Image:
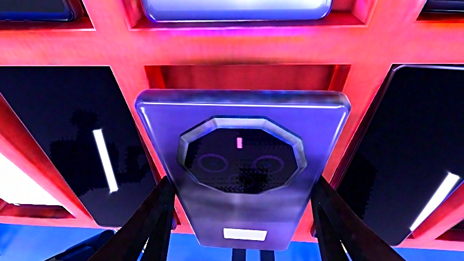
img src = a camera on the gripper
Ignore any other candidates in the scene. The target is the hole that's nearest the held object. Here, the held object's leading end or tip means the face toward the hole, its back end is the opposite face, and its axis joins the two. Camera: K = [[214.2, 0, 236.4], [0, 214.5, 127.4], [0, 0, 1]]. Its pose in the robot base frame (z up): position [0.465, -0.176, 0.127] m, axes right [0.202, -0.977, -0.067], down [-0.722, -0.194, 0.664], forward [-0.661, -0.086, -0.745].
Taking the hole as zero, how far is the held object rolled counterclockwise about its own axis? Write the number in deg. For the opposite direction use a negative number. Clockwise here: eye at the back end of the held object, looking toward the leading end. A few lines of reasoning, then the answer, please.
Across its leading end, its midline runs from [183, 193] to [303, 198]
Matched to the hole, that would run from [183, 193] to [303, 198]
So it's rolled about 0°
Answer: 0
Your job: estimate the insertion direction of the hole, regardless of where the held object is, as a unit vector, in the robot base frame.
[0.00, 0.00, -1.00]
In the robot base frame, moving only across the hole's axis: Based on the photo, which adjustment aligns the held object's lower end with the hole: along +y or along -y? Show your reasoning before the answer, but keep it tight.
Move right ≈ 0.6 mm, along [0.19, -0.98, 0.00]
Move farther from the camera ≈ 2.3 mm, along [-0.98, -0.19, 0.00]
y: 0.6 × -0.98 + 2.3 × -0.19 = -1.0 mm
Answer: -y
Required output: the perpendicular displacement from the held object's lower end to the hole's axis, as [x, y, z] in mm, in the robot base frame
[-2.1, -1.1, 0.0]
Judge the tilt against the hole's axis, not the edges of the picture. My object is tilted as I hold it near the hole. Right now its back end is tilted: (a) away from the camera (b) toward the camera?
a
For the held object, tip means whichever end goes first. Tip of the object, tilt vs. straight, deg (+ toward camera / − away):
4°
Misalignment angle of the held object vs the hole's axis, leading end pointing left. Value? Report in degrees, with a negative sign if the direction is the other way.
1
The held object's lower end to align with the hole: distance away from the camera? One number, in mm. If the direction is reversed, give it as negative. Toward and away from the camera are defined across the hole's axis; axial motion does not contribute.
2.3
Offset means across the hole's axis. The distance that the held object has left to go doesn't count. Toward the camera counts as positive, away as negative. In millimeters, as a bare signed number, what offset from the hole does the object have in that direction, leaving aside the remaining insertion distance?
2.3
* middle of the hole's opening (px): [244, 177]
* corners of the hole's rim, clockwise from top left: [142, 62], [352, 64], [293, 232], [197, 226]
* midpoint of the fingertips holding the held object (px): [241, 179]
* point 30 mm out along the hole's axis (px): [242, 219]
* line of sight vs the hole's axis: 55°
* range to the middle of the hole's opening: 15.4 cm
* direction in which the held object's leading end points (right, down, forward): [0.06, -0.71, 0.70]
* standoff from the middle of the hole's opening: 15.9 mm
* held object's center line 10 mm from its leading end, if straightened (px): [241, 210]
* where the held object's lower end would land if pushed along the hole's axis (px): [243, 175]
